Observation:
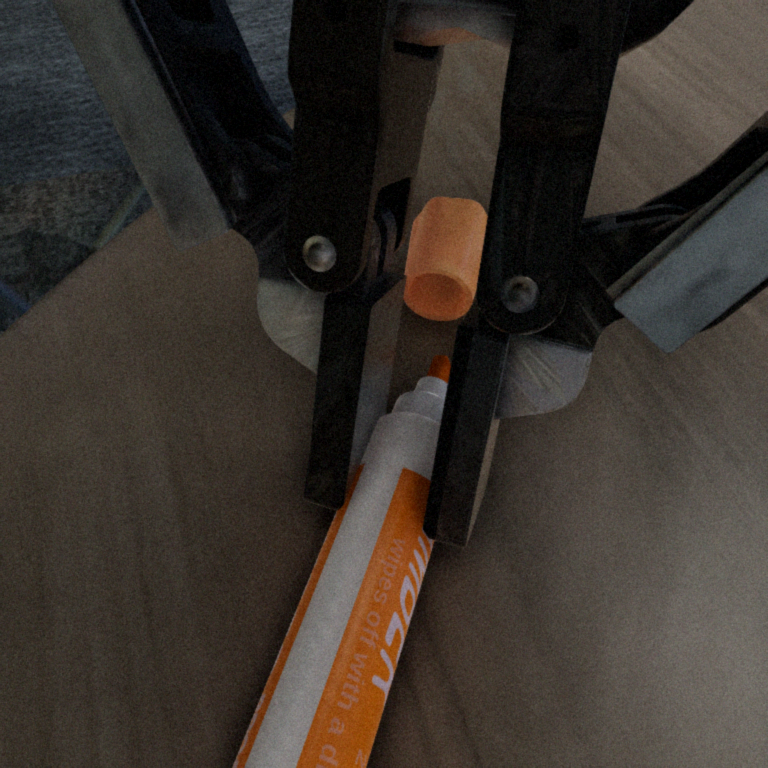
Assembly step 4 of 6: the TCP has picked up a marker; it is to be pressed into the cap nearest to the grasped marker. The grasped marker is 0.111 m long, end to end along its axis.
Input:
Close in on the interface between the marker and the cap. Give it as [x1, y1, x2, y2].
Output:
[290, 230, 560, 500]
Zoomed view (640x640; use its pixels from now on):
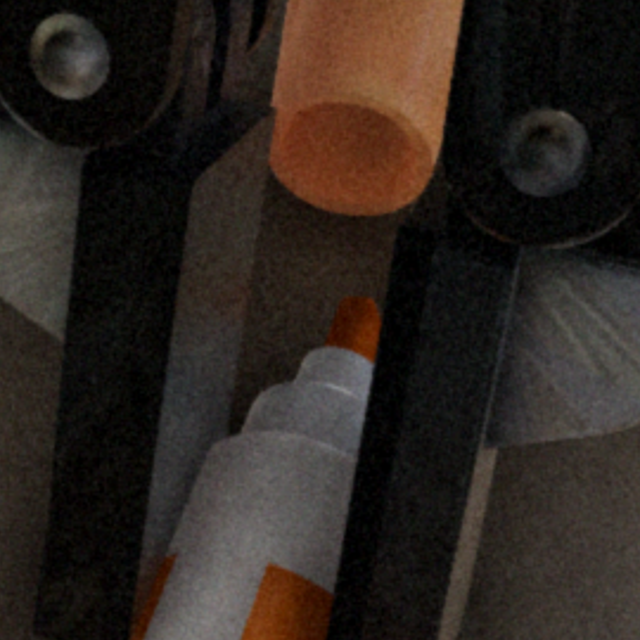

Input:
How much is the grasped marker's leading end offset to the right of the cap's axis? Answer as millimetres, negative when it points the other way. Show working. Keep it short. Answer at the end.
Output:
Leading end at [364, 311], cap at [347, 156]
Gap along the axis ≈ 16.2 mm
Pushed straight in, it lands at [395, 179]
Its miss has a component of 52.5 px right
Scale that way ≈ 10.93 px/mm
Offset = 52.5 / 10.93 = 4.8 mm
Answer: 4.8

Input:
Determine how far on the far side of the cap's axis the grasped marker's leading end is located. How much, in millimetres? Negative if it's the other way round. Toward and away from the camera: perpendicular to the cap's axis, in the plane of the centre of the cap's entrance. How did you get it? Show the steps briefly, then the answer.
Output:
Leading end at [364, 311], cap at [347, 156]
Gap along the axis ≈ 16.2 mm
Pushed straight in, it lands at [395, 179]
Its miss has a component of 10.1 px to the far side
Scale that way ≈ 7.67 px/mm
Offset = 10.1 / 7.67 = 1.3 mm
Answer: 1.3

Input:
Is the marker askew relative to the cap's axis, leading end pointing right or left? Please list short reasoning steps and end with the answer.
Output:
Leading end at [364, 311]
30 mm back along its center line: [260, 605]
If it were straight, that would be at [291, 613]
The difference has a component of 32.4 px left
At about 13.32 px/mm, that's 32.4 / 13.32 = 2.4 mm
Its back end leans asin(2.4 / 30) = 5° that way, so its leading end points right
Answer: right

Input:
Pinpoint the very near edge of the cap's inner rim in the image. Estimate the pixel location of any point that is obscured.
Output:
[359, 106]

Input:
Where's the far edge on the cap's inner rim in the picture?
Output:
[336, 203]

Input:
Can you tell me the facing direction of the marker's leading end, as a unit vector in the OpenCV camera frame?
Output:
[0.31, -0.76, 0.58]

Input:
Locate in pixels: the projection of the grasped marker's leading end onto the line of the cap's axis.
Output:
[312, 288]

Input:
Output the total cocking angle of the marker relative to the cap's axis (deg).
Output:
5°
